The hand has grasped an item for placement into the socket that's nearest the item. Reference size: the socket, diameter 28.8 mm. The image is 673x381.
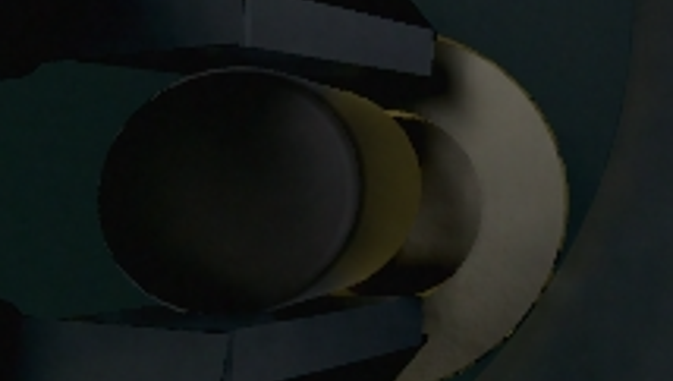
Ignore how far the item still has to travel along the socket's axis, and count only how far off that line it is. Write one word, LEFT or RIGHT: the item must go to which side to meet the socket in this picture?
RIGHT
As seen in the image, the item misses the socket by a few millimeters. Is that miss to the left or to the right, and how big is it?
To the left, 6.9 mm
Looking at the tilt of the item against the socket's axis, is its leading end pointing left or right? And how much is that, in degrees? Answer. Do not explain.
right, 5 degrees
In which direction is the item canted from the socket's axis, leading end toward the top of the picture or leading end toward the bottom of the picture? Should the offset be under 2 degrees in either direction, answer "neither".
neither
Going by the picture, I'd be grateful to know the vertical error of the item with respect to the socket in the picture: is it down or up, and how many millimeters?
Up, 2.8 mm
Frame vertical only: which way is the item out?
Toward the top
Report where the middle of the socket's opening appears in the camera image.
[377, 209]
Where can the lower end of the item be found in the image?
[315, 190]
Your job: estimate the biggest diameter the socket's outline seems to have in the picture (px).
217 px
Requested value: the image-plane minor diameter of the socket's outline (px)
198 px
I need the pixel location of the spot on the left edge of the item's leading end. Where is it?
[206, 190]
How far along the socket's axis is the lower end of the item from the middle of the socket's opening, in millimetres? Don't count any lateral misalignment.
Can't tell exactly from nearly end-on: roughly 0 to 19 mm. A side view would settle it.
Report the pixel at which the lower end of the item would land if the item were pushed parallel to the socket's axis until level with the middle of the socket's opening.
[326, 189]
